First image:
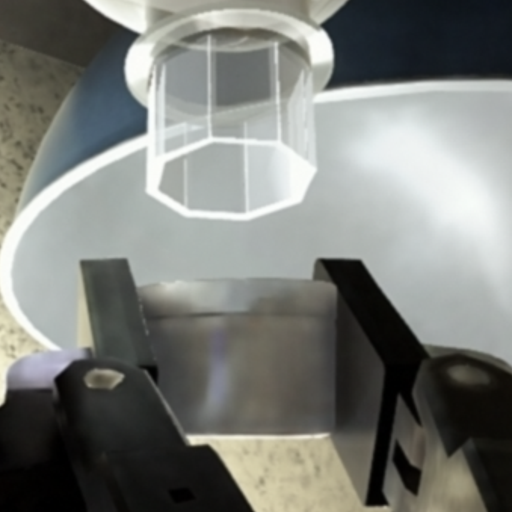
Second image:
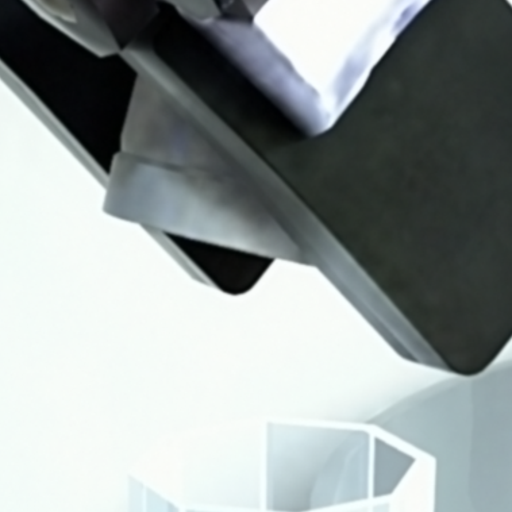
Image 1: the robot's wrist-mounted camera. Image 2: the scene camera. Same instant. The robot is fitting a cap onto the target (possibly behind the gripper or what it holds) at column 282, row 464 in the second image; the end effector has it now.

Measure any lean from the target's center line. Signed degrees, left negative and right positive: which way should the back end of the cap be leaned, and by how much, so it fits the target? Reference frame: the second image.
-12.7°
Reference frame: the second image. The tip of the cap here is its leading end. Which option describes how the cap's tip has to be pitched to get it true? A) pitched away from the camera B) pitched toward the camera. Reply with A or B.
A
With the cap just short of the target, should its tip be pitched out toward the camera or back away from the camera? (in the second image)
Back away from the camera
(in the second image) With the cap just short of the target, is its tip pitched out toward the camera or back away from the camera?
Out toward the camera
